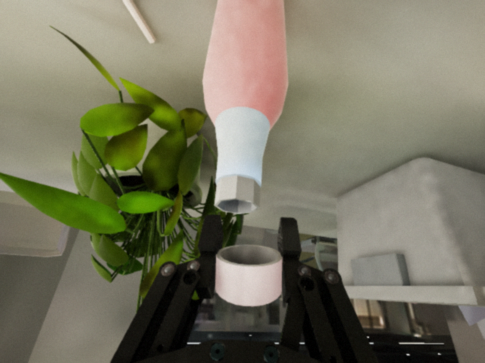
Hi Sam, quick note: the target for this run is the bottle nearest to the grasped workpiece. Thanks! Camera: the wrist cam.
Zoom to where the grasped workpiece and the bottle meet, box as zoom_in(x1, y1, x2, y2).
zoom_in(180, 150, 350, 320)
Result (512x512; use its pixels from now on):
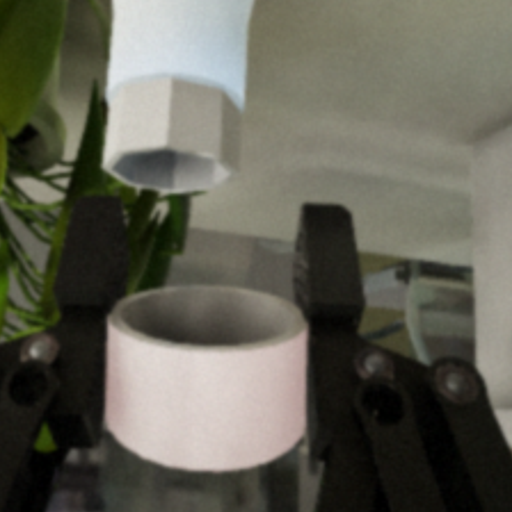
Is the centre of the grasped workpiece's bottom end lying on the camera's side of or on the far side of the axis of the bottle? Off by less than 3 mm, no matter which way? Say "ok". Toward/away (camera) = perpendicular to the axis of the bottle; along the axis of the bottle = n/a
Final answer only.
camera's side
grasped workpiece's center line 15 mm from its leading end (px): (205, 412)
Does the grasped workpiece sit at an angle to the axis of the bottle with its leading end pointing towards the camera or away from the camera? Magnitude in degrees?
towards, 26 deg
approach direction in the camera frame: [0.05, -0.90, 0.44]
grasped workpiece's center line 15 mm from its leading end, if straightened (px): (203, 423)
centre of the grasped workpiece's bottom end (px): (207, 313)
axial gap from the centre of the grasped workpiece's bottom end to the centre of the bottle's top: 25.6 mm
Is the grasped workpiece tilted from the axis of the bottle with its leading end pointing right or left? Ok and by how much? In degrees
left, 2 deg
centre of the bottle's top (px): (170, 171)
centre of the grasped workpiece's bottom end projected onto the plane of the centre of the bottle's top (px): (213, 155)
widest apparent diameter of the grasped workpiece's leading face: 201 px
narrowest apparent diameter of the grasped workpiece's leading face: 66 px
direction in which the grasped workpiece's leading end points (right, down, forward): [0.02, -1.00, 0.00]
